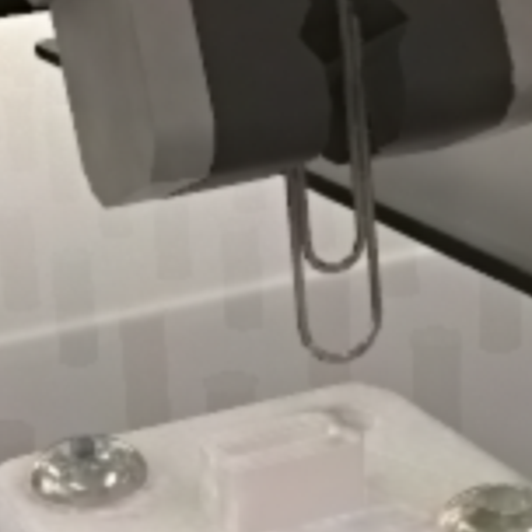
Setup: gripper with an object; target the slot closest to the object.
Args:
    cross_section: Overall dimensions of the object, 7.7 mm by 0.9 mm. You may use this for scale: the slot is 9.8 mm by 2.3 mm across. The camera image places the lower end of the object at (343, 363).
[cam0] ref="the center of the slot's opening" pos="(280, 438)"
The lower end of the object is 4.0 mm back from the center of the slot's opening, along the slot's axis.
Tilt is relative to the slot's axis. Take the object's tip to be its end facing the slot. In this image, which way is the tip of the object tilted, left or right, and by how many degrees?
Right, 2 degrees

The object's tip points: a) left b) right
b

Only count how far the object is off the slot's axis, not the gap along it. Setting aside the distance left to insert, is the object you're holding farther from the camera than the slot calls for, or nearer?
Farther

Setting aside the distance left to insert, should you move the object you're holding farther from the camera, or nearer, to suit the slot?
Nearer

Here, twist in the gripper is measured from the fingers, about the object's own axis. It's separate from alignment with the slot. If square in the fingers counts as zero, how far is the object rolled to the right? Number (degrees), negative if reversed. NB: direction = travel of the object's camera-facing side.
0

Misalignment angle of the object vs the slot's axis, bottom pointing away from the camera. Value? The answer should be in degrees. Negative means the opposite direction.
-6

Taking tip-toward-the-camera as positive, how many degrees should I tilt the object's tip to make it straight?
-6 degrees

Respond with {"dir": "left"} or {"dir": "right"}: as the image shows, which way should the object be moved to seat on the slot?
{"dir": "left"}
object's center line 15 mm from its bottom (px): (329, 185)
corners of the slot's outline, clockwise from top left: (219, 445), (327, 420), (341, 430), (231, 456)
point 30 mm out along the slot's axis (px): (263, 71)
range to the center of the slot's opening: 13.1 cm
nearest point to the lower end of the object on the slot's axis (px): (278, 392)
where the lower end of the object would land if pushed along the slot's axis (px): (345, 408)
